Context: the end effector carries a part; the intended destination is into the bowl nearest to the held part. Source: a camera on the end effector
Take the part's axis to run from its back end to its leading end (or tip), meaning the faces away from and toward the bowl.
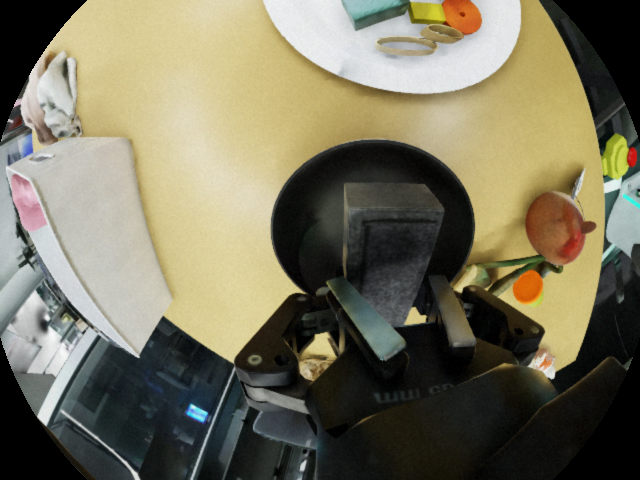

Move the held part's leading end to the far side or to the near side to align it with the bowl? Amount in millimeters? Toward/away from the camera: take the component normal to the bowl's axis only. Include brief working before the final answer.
Leading end at (376, 261), bowl at (373, 249)
Gap along the axis ≈ 16.3 mm
Pushed straight in, it lands at (375, 248)
Its miss has a component of 0.8 px to the near side
Scale that way ≈ 1.0 px/mm
Offset = 0.8 / 1.0 = 0.8 mm
Final answer: 0.8 mm to the far side
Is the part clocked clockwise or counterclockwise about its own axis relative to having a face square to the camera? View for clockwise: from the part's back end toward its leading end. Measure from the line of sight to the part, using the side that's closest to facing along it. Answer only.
clockwise
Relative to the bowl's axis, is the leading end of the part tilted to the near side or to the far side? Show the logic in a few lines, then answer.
Leading end at (376, 261)
30 mm back along its center line: (382, 293)
If it were straight, that would be at (376, 291)
The difference has a component of 1.9 px to the far side
At about 1.03 px/mm, that's 1.9 / 1.03 = 1.8 mm
Its back end leans asin(1.8 / 30) = 3° that way, so its leading end points to the near side
Final answer: near side
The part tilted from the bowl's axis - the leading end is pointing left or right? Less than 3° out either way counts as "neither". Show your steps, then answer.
Leading end at (376, 261)
30 mm back along its center line: (382, 293)
If it were straight, that would be at (376, 291)
The difference has a component of 6.5 px right
At about 1.54 px/mm, that's 6.5 / 1.54 = 4.2 mm
Its back end leans asin(4.2 / 30) = 8° that way, so its leading end points left
Final answer: left
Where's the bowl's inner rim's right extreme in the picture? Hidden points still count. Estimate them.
(470, 246)
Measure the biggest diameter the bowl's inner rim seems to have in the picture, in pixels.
199
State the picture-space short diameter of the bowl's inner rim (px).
169
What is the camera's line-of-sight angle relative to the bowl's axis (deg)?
37
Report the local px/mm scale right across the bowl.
1.2
